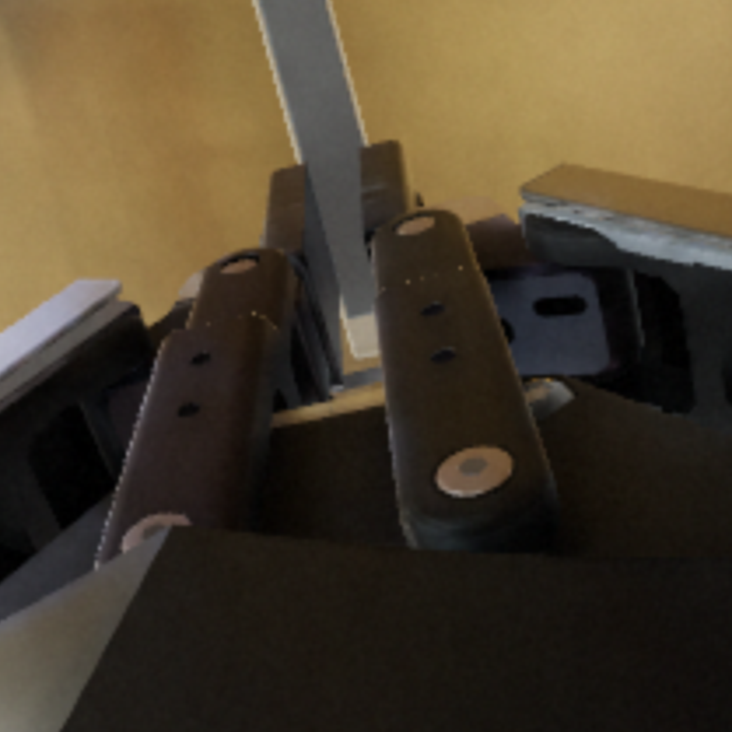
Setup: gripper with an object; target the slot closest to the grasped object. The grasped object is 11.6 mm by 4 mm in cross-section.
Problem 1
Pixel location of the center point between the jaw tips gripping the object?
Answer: (350, 213)
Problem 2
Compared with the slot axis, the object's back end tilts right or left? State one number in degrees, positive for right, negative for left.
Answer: +1.2
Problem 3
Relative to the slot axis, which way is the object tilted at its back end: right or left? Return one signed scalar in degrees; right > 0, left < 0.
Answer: +1.2
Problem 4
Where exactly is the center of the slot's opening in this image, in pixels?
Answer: (372, 375)
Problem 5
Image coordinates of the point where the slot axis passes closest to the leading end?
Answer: (366, 356)
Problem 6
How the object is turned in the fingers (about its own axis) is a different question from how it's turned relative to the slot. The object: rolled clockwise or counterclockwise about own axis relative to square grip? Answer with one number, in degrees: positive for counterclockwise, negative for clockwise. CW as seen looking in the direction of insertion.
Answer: -1.2
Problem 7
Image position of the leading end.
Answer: (387, 349)
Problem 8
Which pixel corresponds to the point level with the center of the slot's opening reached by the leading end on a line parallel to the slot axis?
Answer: (393, 367)
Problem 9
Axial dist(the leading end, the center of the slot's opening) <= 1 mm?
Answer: no
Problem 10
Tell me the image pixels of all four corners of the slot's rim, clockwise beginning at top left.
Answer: (331, 377), (414, 356), (415, 372), (330, 394)
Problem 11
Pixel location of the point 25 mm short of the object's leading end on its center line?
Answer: (349, 213)
